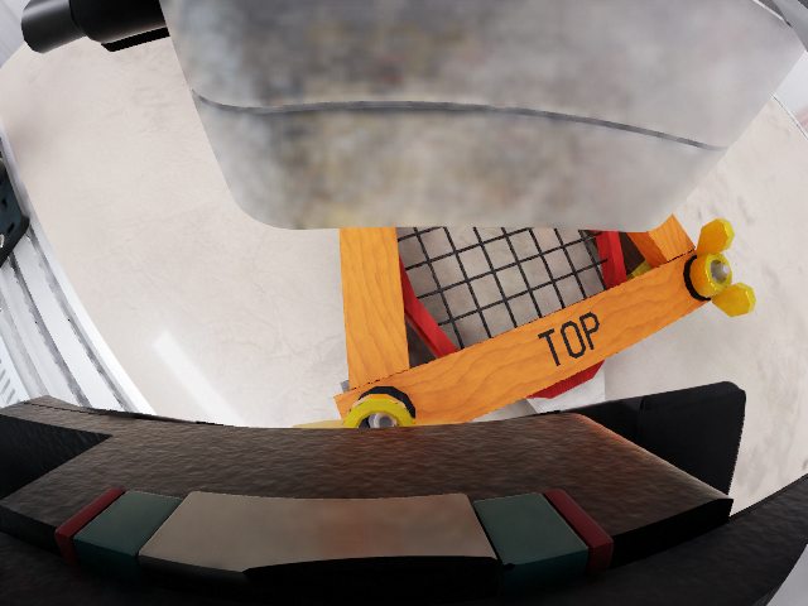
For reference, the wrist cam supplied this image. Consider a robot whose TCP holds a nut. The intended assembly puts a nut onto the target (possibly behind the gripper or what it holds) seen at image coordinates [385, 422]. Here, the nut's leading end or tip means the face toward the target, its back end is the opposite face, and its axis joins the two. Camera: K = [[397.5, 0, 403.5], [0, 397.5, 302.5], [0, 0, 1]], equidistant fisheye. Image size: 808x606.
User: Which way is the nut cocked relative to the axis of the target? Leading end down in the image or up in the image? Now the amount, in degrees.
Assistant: Unclear from this view: somewhere between 38° up and 9° down. A closer look or another angle would help.
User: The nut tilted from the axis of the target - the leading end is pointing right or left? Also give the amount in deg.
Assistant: Can't tell exactly from this view: probably between 20° left and 28° right. A closer look or another angle would help.
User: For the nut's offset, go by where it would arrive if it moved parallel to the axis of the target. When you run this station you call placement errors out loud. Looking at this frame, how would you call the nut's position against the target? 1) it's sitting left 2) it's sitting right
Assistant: 1
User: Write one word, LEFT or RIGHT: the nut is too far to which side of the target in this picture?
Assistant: LEFT
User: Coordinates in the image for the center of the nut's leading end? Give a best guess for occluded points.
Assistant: (378, 427)
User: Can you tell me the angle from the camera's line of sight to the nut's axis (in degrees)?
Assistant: 10°
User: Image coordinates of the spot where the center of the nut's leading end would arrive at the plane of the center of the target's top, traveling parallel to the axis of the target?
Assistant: (379, 424)
